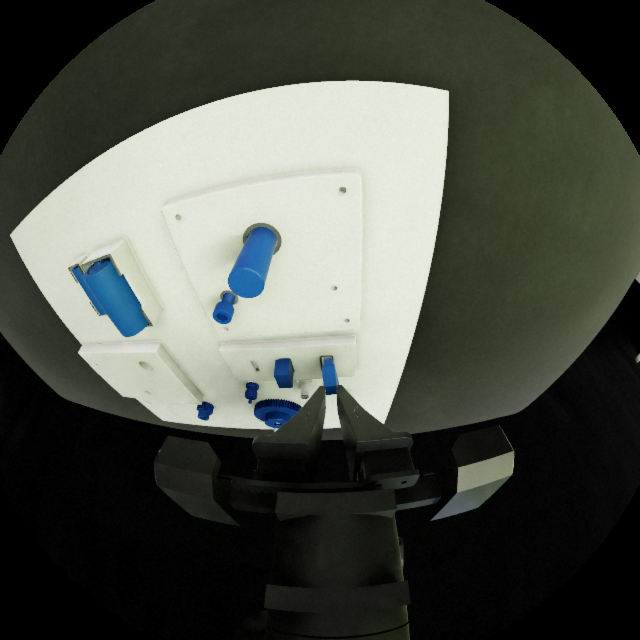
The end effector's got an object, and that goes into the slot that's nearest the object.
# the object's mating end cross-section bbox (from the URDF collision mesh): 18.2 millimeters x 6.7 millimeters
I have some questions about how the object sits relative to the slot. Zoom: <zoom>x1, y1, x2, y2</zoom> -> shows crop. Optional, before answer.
<zoom>260, 320, 360, 420</zoom>
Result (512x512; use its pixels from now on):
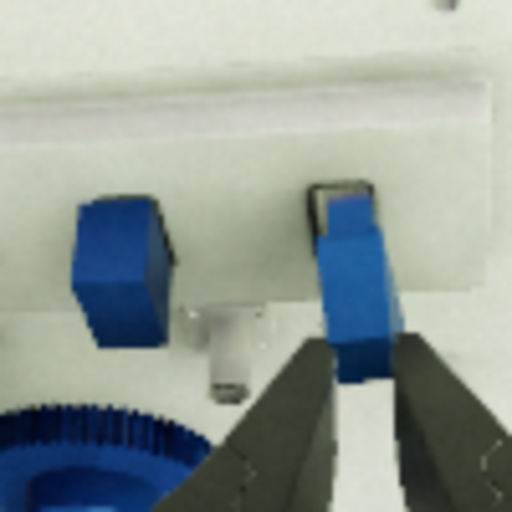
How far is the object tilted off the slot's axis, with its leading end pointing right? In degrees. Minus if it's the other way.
0
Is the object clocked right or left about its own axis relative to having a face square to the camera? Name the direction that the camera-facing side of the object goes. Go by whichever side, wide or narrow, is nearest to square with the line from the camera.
left
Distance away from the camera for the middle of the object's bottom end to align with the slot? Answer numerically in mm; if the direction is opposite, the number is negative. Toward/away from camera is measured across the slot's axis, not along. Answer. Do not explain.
9.7
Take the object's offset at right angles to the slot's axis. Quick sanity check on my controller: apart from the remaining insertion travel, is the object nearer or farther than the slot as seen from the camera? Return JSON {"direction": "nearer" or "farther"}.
{"direction": "nearer"}
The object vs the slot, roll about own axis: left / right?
left
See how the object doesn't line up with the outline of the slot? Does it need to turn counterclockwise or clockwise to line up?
clockwise
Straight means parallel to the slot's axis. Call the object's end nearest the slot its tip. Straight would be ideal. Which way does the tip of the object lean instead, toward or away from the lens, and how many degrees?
Away from the lens, 12°
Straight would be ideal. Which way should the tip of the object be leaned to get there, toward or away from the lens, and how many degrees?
Toward the lens, 12°
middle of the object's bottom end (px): (359, 237)
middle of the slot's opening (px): (343, 223)
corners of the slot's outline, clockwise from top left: (316, 190), (363, 187), (368, 254), (325, 256)
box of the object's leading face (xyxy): [326, 191, 390, 280]
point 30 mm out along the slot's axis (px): (349, 381)
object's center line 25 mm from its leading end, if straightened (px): (366, 377)
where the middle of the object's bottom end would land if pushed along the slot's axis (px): (357, 188)
